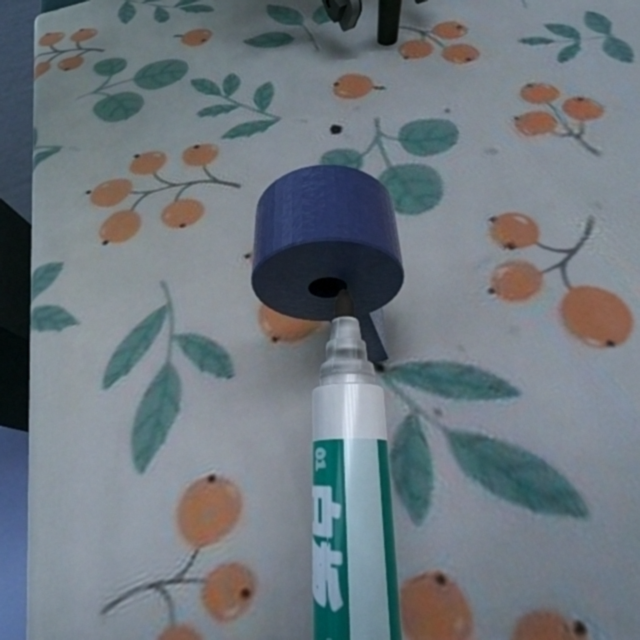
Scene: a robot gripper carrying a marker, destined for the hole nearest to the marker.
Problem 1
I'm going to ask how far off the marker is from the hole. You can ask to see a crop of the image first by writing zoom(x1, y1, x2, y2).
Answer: zoom(220, 220, 430, 430)
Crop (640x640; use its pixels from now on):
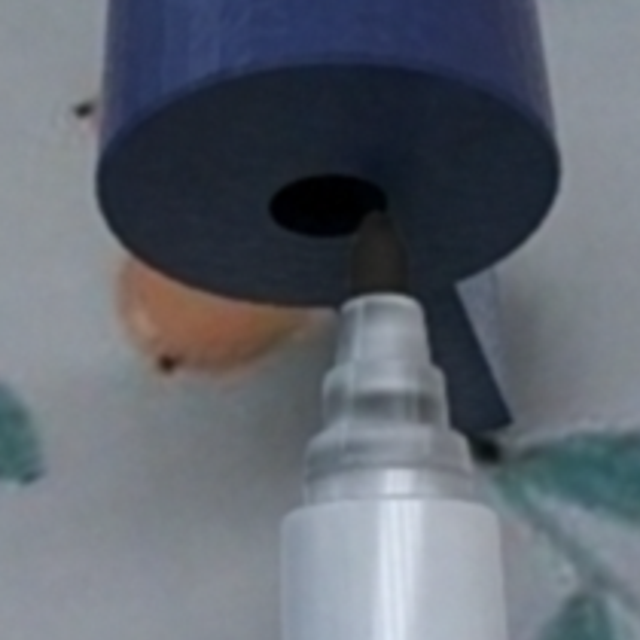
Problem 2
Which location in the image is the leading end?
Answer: [377, 216]
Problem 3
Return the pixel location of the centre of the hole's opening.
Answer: [328, 207]
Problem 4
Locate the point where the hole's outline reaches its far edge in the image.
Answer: [331, 237]
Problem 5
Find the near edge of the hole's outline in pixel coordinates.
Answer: [325, 174]
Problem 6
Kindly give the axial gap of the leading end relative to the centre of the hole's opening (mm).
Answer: 1.0
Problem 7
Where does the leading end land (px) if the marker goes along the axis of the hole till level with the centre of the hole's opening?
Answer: [376, 206]
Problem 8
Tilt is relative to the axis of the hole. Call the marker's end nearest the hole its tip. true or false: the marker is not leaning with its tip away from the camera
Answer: true
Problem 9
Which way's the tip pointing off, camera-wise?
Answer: Toward the camera.
